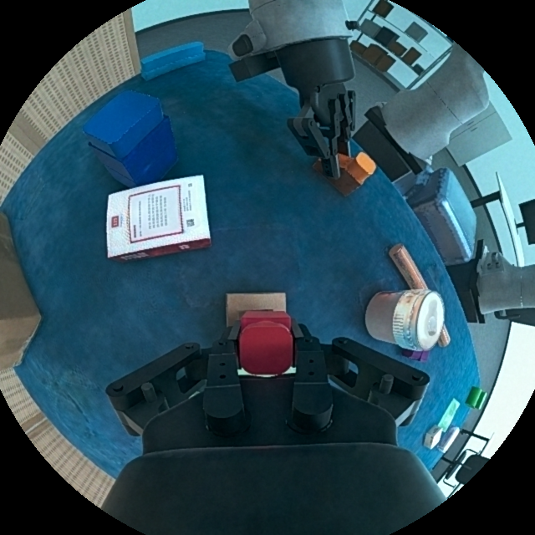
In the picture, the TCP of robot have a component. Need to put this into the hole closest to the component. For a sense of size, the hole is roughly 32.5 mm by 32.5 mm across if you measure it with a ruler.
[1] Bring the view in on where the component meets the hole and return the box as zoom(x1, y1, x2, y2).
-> zoom(220, 290, 340, 410)
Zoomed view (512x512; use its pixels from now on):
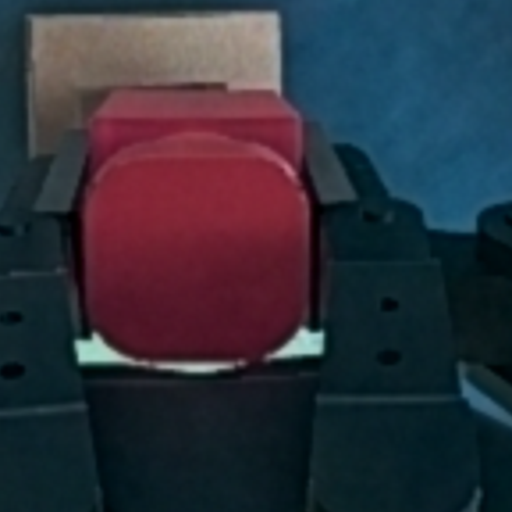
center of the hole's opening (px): (153, 162)
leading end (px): (195, 171)
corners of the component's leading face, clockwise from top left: (112, 89), (277, 89), (277, 248), (114, 249)
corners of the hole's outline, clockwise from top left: (72, 88), (226, 81), (229, 230), (79, 241)
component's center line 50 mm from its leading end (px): (196, 244)
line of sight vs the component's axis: 11.7°
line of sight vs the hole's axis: 14.5°
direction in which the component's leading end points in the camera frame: [-0.01, 0.11, 0.99]
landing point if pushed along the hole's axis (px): (178, 157)
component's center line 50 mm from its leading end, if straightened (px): (276, 237)

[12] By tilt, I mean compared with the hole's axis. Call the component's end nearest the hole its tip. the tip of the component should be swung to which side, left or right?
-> left

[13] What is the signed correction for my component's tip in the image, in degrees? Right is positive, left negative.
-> -12.8°

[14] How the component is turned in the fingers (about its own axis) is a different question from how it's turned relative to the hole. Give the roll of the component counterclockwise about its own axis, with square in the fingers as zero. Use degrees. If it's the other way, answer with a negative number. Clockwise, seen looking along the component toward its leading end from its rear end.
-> -1.8
